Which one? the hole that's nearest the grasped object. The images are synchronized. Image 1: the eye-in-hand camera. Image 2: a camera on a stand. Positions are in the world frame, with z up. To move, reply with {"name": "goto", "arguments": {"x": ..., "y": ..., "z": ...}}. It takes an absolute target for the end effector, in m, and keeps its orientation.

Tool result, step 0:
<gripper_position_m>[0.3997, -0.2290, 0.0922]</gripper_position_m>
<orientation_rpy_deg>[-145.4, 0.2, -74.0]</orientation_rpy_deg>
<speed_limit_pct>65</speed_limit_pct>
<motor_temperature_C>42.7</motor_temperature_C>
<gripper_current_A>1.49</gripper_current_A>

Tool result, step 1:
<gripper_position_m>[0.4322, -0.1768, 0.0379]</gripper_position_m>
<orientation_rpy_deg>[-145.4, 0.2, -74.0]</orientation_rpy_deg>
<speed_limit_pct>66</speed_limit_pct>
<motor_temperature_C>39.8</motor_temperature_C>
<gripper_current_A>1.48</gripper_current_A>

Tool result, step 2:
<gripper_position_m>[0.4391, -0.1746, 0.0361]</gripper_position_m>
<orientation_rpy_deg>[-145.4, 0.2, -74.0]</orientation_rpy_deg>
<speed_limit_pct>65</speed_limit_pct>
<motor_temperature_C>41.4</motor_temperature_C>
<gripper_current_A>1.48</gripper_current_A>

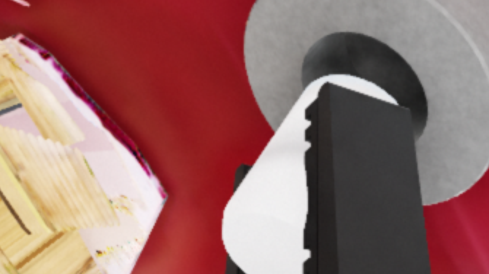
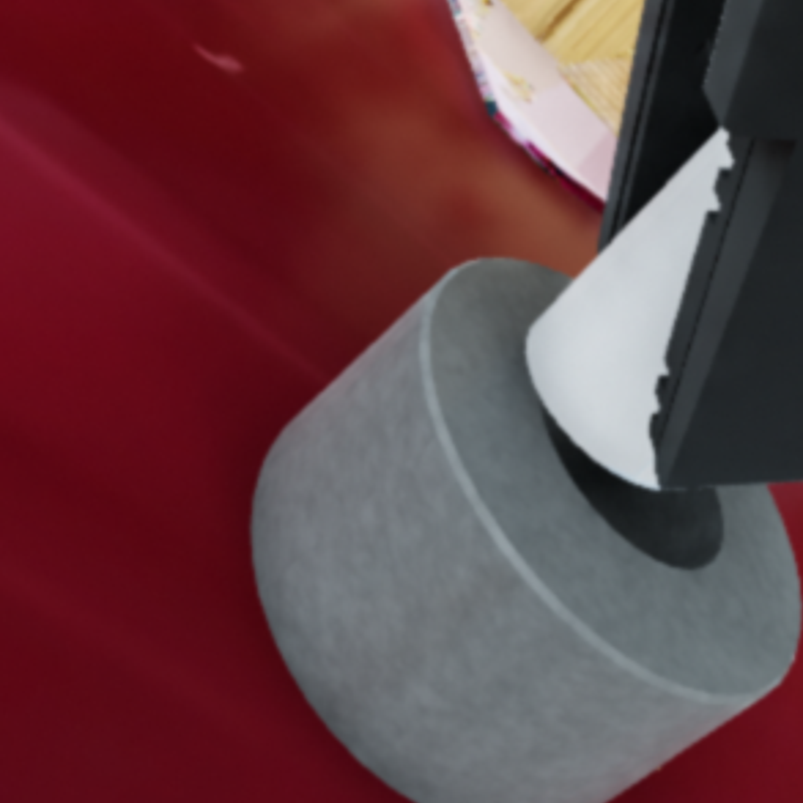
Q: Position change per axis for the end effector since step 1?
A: [0.0069, 0.0022, -0.0018]
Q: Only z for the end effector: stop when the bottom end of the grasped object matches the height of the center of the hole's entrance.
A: {"name": "goto", "arguments": {"x": 0.4391, "y": -0.1746, "z": 0.0345}}
